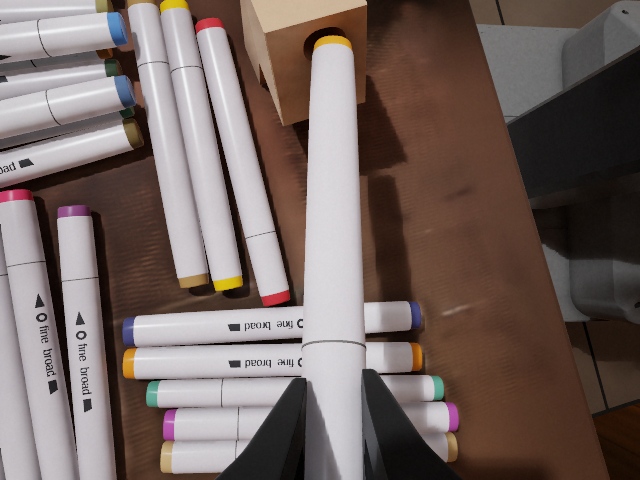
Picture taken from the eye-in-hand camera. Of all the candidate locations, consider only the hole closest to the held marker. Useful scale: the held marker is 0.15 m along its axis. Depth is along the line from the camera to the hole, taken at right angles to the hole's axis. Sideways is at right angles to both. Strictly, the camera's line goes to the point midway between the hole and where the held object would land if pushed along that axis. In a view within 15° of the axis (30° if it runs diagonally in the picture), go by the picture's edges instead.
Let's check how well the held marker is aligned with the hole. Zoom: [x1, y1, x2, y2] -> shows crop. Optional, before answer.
[270, 0, 480, 210]
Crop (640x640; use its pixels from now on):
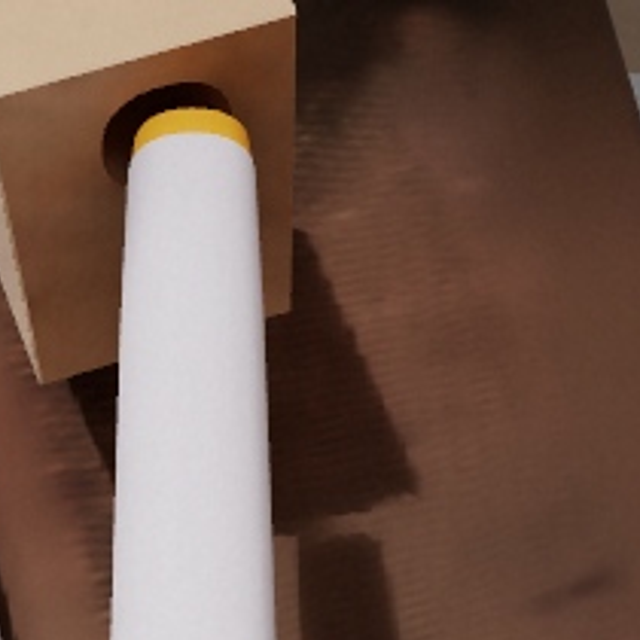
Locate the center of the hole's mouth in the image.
(167, 137)
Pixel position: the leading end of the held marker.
(191, 148)
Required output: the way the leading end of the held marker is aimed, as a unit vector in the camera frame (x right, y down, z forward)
[0.01, -0.87, 0.49]
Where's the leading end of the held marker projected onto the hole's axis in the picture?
(174, 152)
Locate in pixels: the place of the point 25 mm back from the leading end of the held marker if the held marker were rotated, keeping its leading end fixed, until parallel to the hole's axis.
(261, 289)
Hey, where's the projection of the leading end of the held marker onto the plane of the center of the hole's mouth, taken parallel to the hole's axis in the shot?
(184, 133)
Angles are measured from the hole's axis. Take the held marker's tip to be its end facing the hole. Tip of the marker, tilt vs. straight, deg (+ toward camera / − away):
-8°
